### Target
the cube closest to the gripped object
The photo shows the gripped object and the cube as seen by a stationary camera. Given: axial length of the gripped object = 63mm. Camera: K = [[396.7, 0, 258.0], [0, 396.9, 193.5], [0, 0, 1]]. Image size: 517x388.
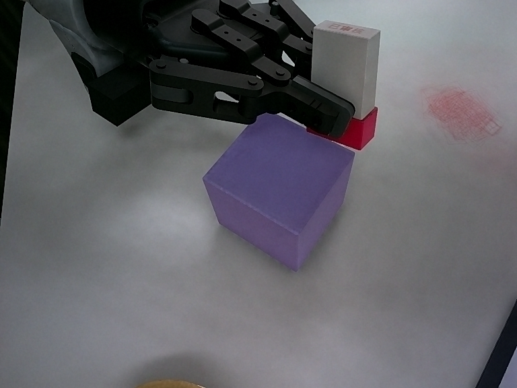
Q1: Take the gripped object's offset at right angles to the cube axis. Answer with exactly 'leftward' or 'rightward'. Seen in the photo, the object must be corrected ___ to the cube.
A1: leftward
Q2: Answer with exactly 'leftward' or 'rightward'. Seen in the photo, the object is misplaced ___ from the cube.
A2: rightward
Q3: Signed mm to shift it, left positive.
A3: 35.6 mm
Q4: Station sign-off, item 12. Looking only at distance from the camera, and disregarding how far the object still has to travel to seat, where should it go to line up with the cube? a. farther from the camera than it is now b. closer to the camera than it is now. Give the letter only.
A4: b
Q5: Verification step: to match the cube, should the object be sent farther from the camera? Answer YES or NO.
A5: NO
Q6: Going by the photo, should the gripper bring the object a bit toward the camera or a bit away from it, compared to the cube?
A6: A bit toward the camera, 19.1 mm.
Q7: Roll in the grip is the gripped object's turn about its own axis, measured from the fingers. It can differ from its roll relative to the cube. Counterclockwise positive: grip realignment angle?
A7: +6°
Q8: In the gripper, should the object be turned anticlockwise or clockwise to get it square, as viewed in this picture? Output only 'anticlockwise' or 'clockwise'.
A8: anticlockwise
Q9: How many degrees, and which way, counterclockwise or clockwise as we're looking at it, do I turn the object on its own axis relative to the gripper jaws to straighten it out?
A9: 6 degrees counterclockwise
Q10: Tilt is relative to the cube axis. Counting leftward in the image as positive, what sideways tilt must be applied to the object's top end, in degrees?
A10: -3°
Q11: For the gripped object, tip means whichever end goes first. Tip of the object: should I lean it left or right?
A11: Left.
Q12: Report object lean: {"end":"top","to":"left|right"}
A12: {"end":"top","to":"left"}
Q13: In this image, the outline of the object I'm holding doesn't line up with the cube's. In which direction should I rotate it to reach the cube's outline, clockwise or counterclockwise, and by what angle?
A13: Counterclockwise, 3°.
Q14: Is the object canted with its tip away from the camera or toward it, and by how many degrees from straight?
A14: Tip toward the camera, 18°
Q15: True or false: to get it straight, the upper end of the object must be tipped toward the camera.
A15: True
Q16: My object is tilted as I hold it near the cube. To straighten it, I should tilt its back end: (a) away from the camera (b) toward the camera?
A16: b
